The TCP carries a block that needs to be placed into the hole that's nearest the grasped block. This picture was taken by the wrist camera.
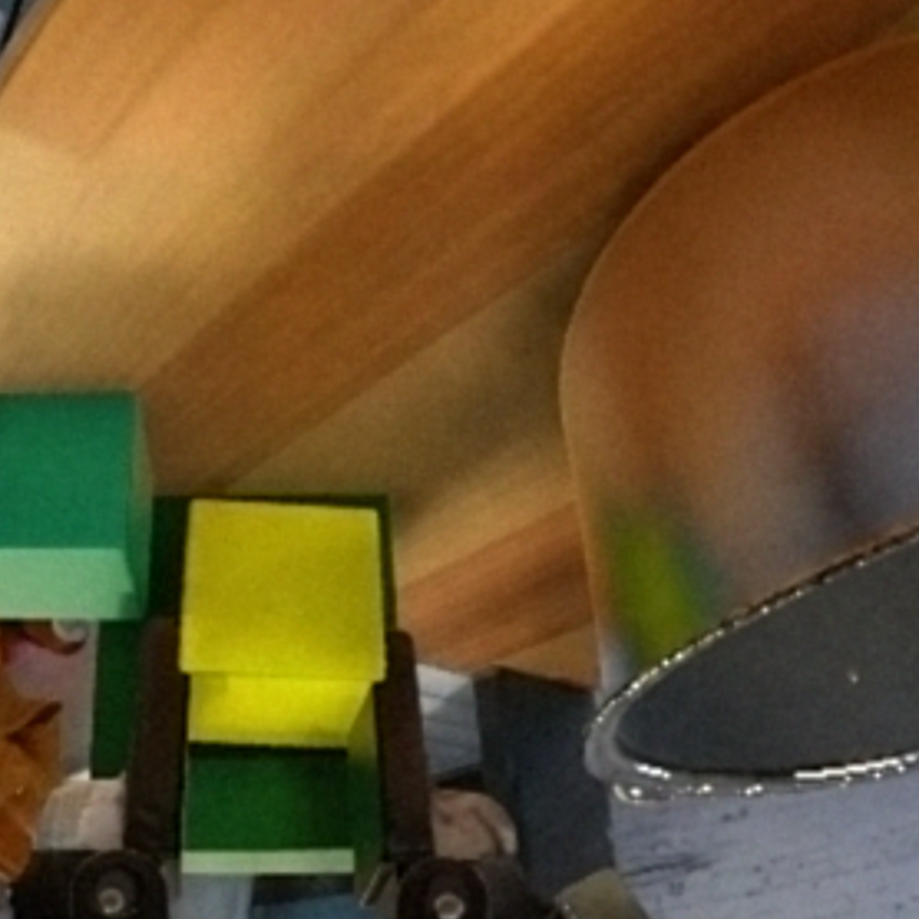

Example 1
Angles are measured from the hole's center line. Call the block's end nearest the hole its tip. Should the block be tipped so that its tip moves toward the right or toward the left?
Its tip should move toward the right.

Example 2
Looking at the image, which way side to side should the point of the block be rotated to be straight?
Right

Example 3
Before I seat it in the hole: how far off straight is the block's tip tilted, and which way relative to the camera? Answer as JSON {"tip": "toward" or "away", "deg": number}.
{"tip": "toward", "deg": 4}

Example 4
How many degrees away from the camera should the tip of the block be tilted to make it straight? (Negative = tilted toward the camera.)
4°
